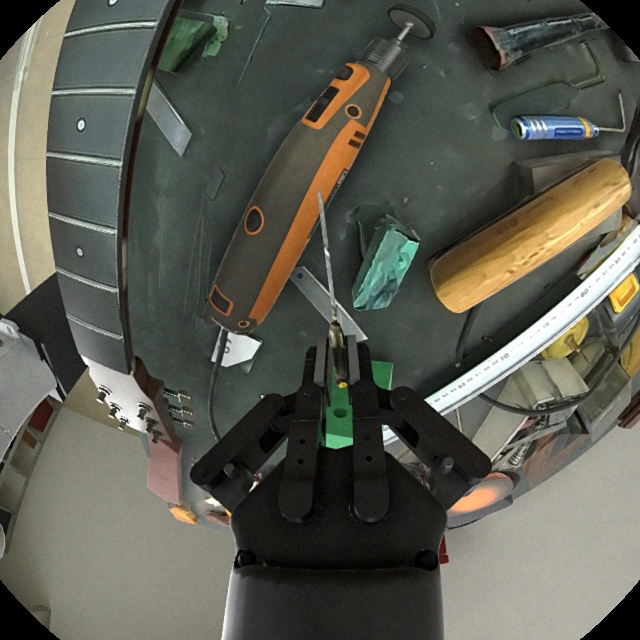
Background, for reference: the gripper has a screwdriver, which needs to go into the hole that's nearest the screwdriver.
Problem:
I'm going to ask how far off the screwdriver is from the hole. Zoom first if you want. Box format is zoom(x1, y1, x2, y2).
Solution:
zoom(290, 330, 400, 440)
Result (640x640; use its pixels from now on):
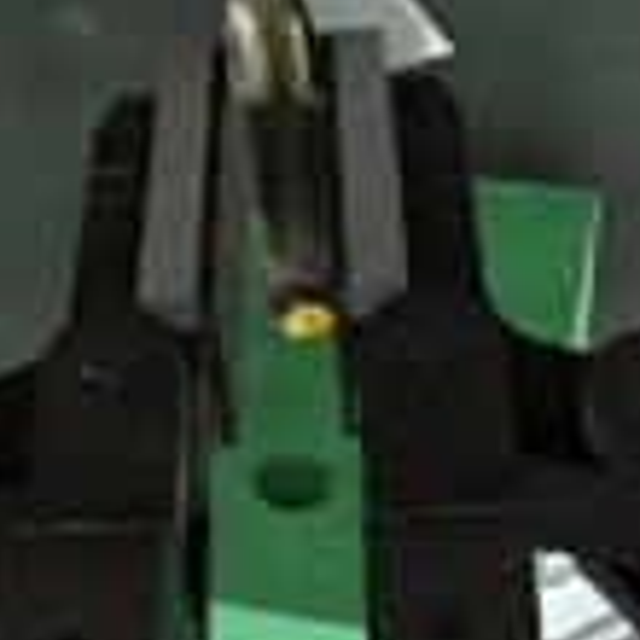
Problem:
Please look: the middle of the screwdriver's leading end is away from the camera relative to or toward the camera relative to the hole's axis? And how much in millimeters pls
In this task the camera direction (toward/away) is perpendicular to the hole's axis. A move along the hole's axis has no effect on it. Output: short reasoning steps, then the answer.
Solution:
Leading end at [303, 320], hole at [292, 482]
Gap along the axis ≈ 32.3 mm
Pushed straight in, it lands at [319, 480]
Its miss has a component of 0.9 px toward the camera
Scale that way ≈ 6.16 px/mm
Offset = 0.9 / 6.16 = 0.1 mm
Answer: toward, 0.1 mm
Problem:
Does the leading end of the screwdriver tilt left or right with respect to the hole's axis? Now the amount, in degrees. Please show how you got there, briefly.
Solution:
Leading end at [303, 320]
30 mm back along its center line: [281, 124]
If it were straight, that would be at [284, 131]
The difference has a component of 1.9 px left
At about 9.63 px/mm, that's 1.9 / 9.63 = 0.2 mm
Its tail end leans asin(0.2 / 30) = 0° that way
Answer: 0°
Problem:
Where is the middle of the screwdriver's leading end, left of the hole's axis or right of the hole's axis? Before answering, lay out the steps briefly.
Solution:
Leading end at [303, 320], hole at [292, 482]
Gap along the axis ≈ 32.3 mm
Pushed straight in, it lands at [319, 480]
Its miss has a component of 26.9 px right
Scale that way ≈ 7.71 px/mm
Offset = 26.9 / 7.71 = 3.5 mm
Answer: right
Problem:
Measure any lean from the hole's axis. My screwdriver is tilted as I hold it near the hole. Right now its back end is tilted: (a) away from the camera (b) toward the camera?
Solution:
a
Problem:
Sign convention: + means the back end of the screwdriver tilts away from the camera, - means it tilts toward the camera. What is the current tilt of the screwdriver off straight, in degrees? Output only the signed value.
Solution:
+2
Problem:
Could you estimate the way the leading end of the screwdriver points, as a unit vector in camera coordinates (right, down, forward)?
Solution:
[0.13, 0.83, 0.55]
